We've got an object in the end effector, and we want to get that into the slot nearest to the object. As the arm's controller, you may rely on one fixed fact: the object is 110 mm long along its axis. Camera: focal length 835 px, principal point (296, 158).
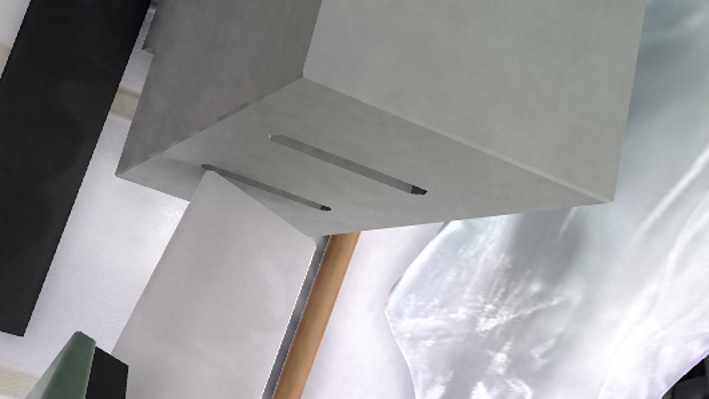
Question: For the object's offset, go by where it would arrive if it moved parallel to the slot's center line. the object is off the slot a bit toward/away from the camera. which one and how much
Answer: away, 2.7 mm
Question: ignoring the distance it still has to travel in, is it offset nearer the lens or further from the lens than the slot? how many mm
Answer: further from the lens, 2.7 mm
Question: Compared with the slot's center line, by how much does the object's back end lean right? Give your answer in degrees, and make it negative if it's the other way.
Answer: -7
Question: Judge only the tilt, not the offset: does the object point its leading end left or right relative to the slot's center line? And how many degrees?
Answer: right, 7 deg
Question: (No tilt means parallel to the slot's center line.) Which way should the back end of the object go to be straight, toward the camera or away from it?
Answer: Away from the camera, by 28°.
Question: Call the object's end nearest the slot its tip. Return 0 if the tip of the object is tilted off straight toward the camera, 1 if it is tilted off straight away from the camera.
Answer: 1
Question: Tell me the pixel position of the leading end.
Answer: (262, 209)
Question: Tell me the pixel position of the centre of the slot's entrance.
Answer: (267, 188)
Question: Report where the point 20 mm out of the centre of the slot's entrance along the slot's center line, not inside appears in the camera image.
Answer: (246, 263)
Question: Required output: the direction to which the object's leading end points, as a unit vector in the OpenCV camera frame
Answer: [0.29, -0.68, 0.67]
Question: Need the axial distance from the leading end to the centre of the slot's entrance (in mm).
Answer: 5.2 mm
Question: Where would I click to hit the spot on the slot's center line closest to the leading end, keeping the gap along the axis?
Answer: (262, 207)
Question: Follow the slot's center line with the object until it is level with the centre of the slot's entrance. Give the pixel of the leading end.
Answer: (267, 190)
